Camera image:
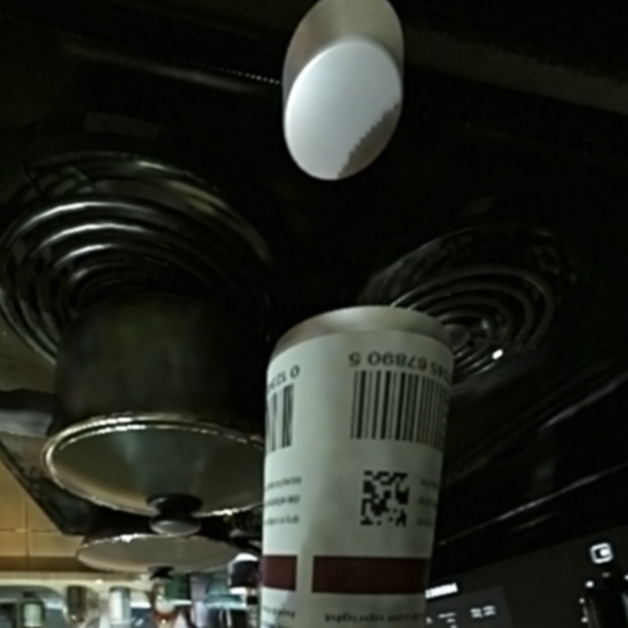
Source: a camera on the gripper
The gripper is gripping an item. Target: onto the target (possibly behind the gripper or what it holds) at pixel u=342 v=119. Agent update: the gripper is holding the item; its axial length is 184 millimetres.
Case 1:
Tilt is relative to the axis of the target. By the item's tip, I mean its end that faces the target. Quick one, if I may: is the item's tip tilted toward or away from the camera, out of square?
Toward
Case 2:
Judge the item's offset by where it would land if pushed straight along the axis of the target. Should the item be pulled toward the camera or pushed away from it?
pulled
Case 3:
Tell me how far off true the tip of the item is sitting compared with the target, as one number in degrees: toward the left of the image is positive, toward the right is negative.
-6°
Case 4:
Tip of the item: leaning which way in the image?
Right
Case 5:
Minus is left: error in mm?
2.8 mm
